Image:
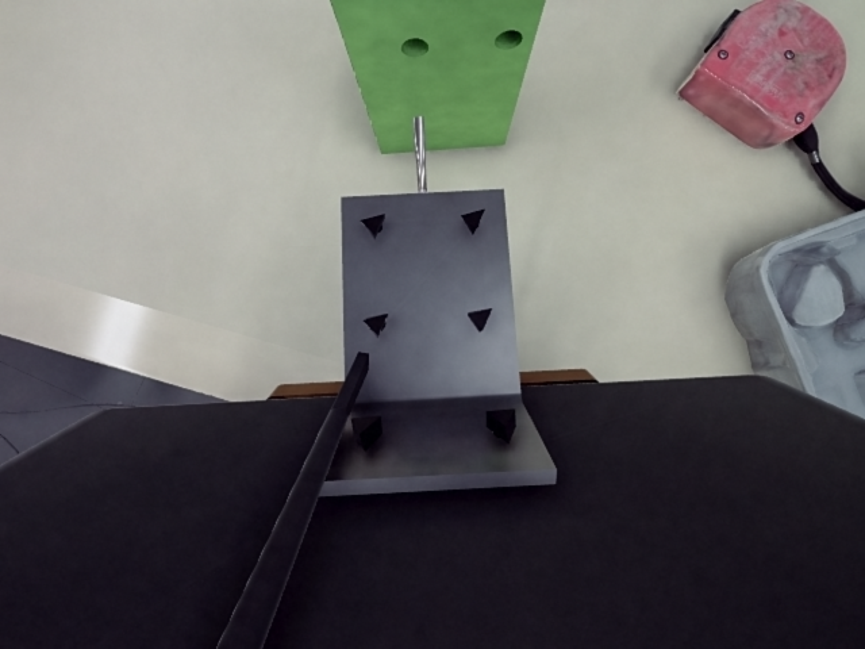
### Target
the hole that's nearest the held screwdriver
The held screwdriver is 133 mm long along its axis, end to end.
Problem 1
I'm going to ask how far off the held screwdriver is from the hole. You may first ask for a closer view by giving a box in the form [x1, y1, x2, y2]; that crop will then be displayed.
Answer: [260, 0, 490, 230]
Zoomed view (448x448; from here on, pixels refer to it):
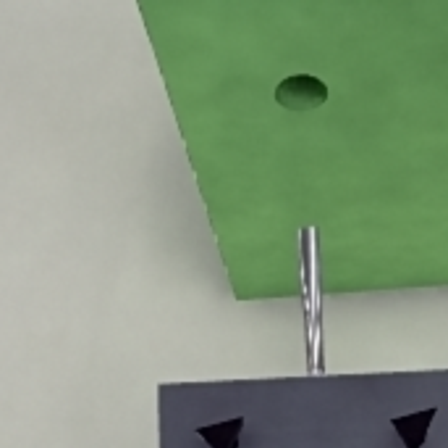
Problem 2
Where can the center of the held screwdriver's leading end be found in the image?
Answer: x=308, y=227
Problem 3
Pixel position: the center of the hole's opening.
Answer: x=301, y=94
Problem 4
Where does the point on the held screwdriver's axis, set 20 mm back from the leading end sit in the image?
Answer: x=315, y=356
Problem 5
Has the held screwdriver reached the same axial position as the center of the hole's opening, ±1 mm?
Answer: No
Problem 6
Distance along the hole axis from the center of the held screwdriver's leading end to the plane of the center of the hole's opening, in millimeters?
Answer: 23 mm
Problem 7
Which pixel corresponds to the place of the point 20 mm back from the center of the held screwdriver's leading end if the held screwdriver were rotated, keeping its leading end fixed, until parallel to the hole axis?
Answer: x=314, y=346
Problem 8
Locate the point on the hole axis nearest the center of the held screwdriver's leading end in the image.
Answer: x=309, y=228
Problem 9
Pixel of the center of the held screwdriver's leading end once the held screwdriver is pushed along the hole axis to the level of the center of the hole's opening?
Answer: x=300, y=92
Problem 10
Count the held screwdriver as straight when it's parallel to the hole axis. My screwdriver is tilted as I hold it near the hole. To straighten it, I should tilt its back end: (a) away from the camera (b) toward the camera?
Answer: b
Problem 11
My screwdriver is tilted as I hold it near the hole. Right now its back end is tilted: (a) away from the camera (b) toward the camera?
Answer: a
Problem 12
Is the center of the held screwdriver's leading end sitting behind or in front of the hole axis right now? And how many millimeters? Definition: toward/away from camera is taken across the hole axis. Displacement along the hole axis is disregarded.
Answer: 0 mm
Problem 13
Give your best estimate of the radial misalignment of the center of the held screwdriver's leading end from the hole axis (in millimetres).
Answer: 0 mm
